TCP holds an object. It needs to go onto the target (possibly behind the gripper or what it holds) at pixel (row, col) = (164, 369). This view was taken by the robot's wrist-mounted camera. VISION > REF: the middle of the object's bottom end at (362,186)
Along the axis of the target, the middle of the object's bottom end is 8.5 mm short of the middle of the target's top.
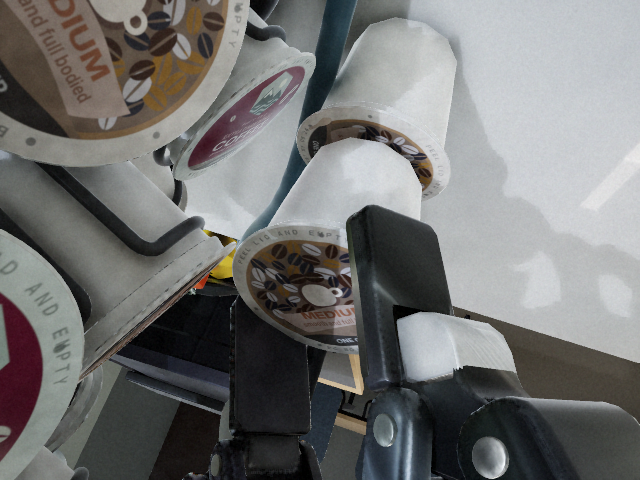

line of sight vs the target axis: 57°
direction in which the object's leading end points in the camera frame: [0.26, -0.70, 0.67]
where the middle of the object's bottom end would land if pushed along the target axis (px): (369,164)
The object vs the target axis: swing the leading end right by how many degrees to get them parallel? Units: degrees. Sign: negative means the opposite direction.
0
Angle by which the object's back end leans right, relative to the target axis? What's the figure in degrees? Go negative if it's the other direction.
0
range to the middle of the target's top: 15.9 cm
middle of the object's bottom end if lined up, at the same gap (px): (362,186)
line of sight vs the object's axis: 41°
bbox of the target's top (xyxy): [296, 110, 448, 206]
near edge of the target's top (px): (385,116)
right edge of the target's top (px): (445,188)
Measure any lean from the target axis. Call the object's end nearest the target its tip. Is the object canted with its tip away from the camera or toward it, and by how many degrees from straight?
Tip away from the camera, 19°
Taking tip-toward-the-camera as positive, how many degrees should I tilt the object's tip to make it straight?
19 degrees
